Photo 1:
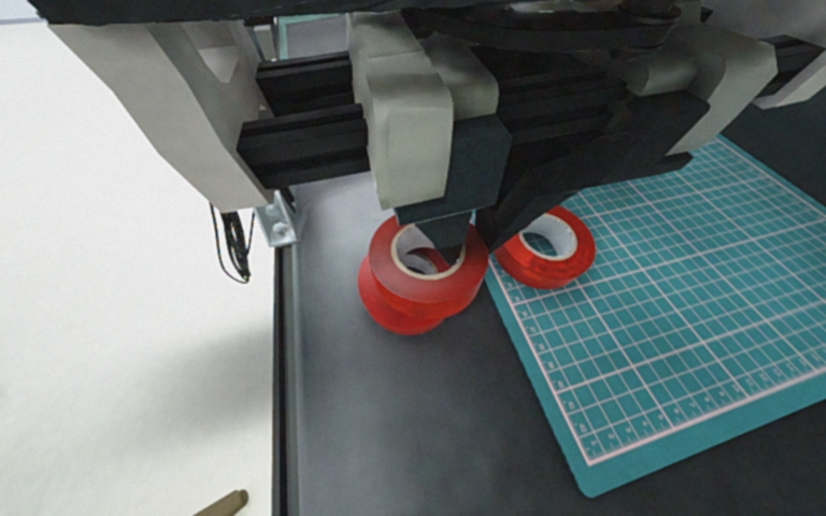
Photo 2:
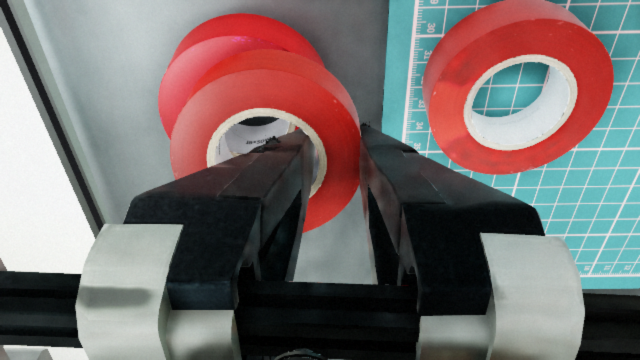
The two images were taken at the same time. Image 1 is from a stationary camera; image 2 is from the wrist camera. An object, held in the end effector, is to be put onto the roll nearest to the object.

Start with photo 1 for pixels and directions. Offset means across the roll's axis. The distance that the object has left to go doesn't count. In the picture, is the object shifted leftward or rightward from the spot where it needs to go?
It's shifted rightward.
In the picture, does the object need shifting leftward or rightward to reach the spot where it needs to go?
It needs shifting leftward.
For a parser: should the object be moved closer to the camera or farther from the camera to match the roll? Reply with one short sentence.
It should be moved closer to the camera.
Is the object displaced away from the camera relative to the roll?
Yes
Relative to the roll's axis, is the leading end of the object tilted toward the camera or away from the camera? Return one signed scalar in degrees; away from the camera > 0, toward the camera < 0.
-7
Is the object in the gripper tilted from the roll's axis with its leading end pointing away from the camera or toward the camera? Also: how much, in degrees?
Toward, 7°
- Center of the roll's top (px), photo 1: (408, 276)
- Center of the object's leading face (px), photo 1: (426, 269)
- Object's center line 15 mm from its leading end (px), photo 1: (428, 252)
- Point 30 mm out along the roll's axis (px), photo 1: (408, 249)
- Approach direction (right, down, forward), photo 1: [-0.02, 0.49, 0.87]
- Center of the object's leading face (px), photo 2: (272, 135)
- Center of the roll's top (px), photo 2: (244, 117)
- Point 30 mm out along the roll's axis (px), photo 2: (233, 171)
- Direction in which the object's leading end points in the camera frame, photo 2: [-0.01, -0.54, 0.84]
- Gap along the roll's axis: 8 mm
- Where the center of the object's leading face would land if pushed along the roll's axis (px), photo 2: (274, 121)
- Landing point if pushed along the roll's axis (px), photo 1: (425, 275)
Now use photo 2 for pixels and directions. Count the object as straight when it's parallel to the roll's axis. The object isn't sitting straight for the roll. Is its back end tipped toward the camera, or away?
Toward
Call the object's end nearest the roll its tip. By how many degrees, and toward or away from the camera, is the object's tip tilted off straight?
8 degrees, away from the camera.
